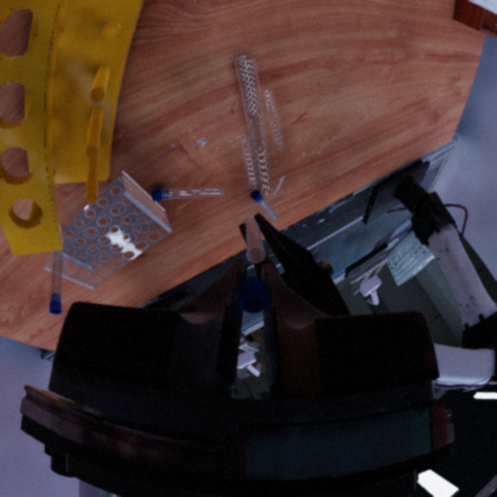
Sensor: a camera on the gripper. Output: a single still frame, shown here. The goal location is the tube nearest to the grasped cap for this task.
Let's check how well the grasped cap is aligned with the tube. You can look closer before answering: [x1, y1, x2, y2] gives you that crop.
[200, 220, 300, 320]
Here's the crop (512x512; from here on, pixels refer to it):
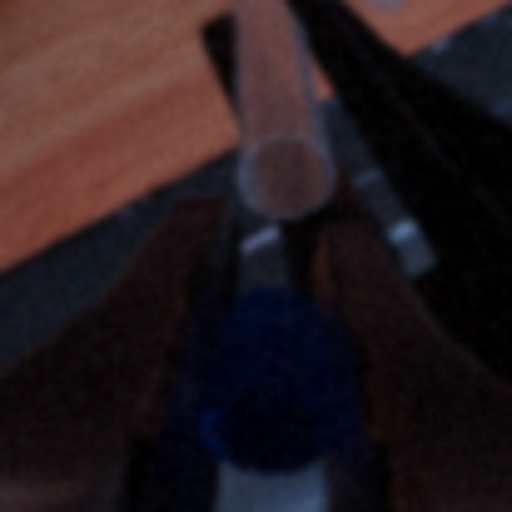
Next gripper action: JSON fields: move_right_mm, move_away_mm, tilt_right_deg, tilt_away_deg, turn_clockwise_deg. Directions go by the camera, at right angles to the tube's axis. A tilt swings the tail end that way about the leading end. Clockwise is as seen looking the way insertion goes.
{"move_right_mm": 3.1, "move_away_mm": -2.0, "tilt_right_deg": 5, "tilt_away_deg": -9, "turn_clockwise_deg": 0}
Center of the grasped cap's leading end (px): x=273, y=318
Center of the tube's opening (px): x=286, y=177
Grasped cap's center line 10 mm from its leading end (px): x=270, y=384
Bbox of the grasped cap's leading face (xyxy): [222, 279, 324, 354]
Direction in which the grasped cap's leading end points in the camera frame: [0.04, -0.56, 0.83]
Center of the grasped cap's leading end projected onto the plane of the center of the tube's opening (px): x=263, y=193
